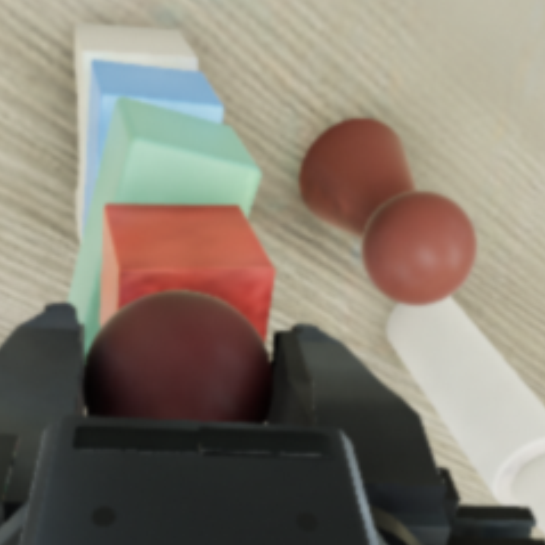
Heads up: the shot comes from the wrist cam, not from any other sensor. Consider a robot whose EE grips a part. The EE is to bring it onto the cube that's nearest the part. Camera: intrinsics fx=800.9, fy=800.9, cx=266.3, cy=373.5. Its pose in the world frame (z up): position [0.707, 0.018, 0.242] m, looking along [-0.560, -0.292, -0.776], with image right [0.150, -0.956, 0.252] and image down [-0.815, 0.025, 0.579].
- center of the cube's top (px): [194, 338]
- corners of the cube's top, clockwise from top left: [119, 267], [281, 269], [258, 399], [111, 404]
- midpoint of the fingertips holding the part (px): [179, 367]
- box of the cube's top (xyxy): [111, 267, 281, 404]
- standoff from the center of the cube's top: 5.2 mm
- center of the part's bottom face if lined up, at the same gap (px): [199, 354]
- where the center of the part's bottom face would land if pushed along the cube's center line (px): [175, 340]
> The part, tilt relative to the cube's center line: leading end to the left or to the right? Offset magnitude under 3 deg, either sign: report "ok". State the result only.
right
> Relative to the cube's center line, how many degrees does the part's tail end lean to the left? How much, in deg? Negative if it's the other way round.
10
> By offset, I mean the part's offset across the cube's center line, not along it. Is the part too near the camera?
Yes
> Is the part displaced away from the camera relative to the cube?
No
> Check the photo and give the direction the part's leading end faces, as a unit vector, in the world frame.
[0.02, -0.18, -0.98]
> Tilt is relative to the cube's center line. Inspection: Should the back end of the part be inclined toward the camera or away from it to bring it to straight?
The back end should be inclined 2° away from the camera.
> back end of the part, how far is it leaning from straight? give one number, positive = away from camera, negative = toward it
-2°
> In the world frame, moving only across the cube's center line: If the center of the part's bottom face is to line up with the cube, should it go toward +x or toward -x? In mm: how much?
+x, 0.2 mm
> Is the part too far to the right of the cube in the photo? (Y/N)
N
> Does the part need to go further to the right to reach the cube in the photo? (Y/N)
Y
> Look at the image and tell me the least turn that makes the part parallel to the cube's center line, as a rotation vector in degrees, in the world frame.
[11, 1, 0]
